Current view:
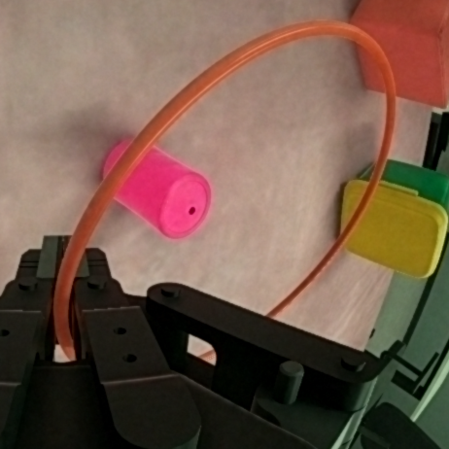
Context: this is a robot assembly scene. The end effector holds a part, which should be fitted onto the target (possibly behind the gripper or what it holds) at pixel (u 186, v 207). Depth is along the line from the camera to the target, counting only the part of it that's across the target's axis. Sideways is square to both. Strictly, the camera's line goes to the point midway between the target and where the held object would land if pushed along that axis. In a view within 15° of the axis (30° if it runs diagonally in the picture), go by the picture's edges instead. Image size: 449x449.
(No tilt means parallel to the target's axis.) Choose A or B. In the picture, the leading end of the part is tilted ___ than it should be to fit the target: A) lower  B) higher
B
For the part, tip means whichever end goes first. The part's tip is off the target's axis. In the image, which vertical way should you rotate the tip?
Down
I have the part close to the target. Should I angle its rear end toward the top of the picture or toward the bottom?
Top
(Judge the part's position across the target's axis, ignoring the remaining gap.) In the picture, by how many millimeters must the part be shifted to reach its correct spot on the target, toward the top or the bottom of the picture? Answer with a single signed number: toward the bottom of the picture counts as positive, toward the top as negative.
+3.7 mm
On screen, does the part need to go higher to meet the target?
No
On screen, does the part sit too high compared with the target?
Yes
